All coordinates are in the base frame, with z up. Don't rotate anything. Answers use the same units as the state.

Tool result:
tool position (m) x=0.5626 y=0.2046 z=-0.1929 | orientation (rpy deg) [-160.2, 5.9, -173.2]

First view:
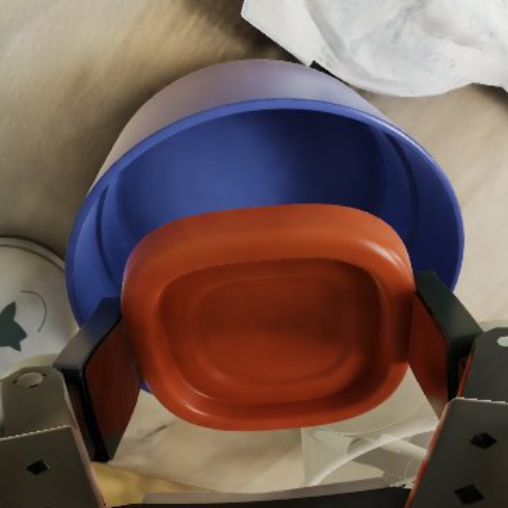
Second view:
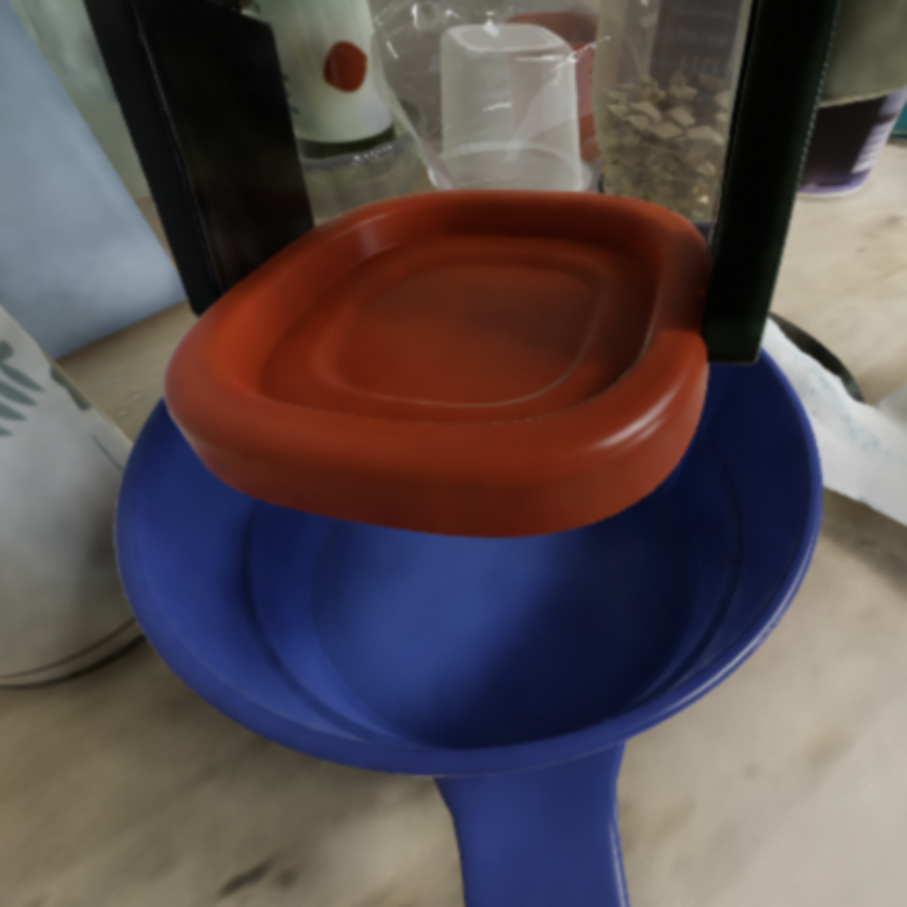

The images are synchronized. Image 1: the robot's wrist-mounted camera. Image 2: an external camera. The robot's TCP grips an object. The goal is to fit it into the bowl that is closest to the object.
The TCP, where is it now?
x=0.5626 y=0.2046 z=-0.1929

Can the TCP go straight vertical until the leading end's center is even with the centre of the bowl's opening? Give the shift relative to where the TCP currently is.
x=0.0000 y=0.0000 z=-0.0113
